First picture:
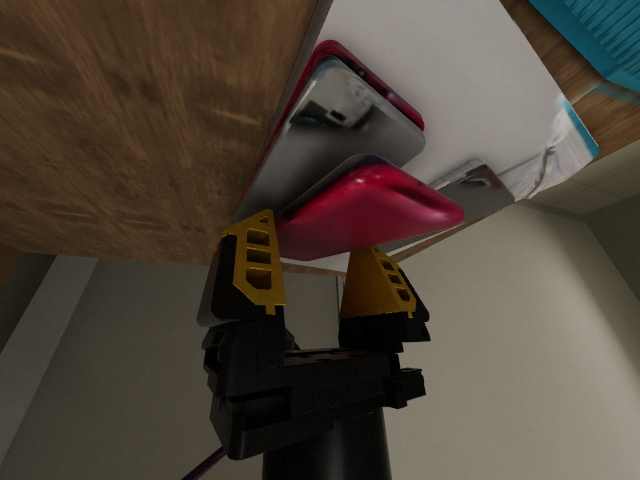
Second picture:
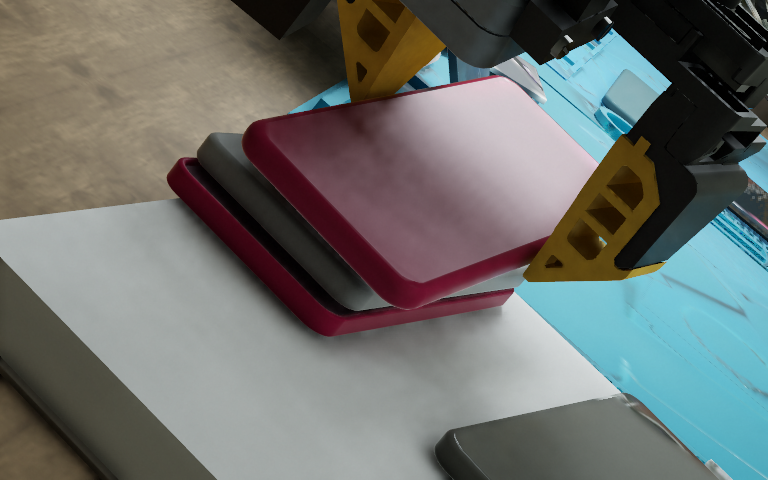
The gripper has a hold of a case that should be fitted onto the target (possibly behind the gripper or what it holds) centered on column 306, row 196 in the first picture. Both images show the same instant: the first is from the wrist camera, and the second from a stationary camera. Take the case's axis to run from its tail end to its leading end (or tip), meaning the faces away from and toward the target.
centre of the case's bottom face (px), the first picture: [319, 229]
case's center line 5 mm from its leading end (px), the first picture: [319, 236]
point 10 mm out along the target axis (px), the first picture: [306, 208]
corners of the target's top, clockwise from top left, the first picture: [324, 57], [432, 145], [300, 244], [230, 227]
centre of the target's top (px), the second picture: [388, 205]
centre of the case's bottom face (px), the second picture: [449, 188]
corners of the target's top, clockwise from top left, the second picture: [205, 128], [404, 139], [538, 269], [367, 292]
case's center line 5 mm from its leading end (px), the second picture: [458, 177]
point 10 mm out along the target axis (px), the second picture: [407, 182]
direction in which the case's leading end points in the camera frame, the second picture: [-0.53, 0.70, 0.47]
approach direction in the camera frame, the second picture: [-0.61, 0.73, 0.30]
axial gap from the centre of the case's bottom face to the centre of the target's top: 19.2 mm
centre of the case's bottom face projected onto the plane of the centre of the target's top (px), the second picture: [411, 235]
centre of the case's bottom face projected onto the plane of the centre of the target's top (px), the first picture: [319, 206]
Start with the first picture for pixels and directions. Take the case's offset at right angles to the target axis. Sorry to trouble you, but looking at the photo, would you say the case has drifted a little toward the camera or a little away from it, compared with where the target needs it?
away
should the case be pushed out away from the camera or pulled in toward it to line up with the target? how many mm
pulled in toward the camera, 11.4 mm
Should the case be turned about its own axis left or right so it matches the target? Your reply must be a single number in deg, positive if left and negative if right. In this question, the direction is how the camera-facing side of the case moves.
0
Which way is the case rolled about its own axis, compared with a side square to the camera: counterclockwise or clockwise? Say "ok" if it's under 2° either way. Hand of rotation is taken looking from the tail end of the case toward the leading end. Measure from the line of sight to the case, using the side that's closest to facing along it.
clockwise
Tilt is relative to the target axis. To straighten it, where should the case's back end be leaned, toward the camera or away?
It should be leaned toward the camera.
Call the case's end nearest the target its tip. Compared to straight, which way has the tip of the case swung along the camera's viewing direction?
Toward the camera
